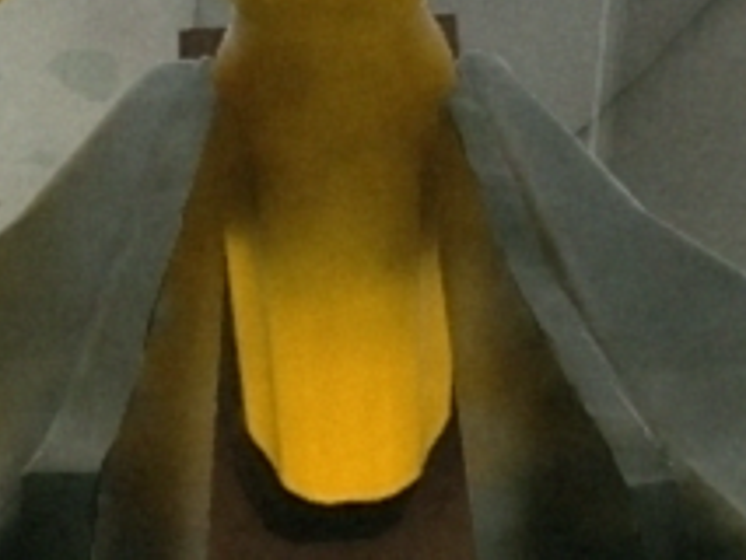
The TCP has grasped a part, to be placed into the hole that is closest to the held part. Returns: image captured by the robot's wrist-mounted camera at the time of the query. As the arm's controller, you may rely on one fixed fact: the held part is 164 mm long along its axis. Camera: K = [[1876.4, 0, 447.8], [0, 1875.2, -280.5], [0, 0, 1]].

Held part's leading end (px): (349,419)
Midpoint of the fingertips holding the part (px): (331,15)
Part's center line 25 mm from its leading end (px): (341,256)
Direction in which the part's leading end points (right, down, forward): [-0.01, 0.77, 0.64]
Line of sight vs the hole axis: 20.3°
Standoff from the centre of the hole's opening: 4.1 mm
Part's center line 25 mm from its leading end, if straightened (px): (341,300)
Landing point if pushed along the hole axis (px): (350,436)
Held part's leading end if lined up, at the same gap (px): (329,423)
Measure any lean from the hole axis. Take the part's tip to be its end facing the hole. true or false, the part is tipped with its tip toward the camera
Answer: true
